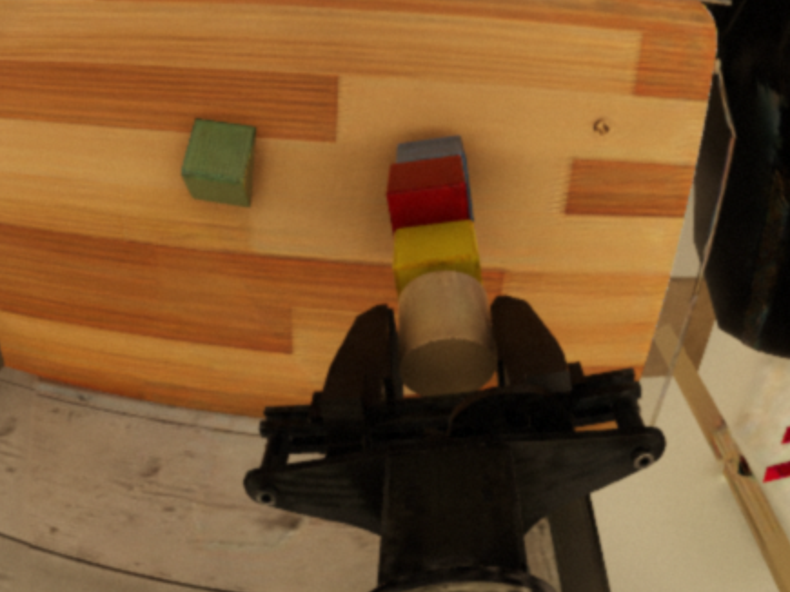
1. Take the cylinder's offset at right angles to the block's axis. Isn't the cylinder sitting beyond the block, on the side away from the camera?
No

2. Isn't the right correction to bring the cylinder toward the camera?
No

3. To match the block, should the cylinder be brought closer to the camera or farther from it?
Farther

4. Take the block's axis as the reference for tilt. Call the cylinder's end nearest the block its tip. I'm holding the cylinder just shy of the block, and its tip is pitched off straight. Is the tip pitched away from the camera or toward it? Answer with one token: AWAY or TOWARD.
TOWARD

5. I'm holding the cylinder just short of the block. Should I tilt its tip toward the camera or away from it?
Away from the camera.
